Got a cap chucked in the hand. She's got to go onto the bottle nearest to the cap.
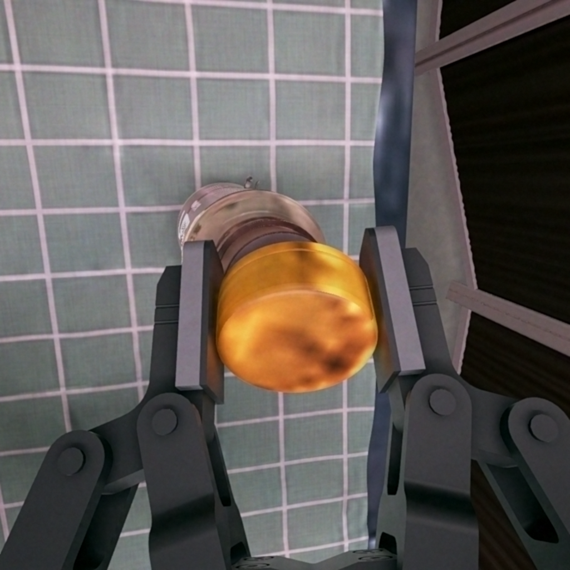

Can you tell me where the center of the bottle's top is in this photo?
(281, 290)
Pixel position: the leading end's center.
(293, 300)
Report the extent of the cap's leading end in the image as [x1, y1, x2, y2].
[218, 240, 368, 348]
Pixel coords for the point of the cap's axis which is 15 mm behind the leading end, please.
(297, 344)
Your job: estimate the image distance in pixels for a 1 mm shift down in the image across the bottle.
3.3
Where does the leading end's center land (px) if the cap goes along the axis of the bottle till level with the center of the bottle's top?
(283, 289)
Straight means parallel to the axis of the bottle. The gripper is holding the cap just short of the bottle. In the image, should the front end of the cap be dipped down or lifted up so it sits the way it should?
down
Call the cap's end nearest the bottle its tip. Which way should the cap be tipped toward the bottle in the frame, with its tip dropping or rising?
dropping
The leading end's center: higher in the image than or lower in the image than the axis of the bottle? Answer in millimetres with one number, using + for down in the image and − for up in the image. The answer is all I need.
-0.3
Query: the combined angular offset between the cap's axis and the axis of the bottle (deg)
30°
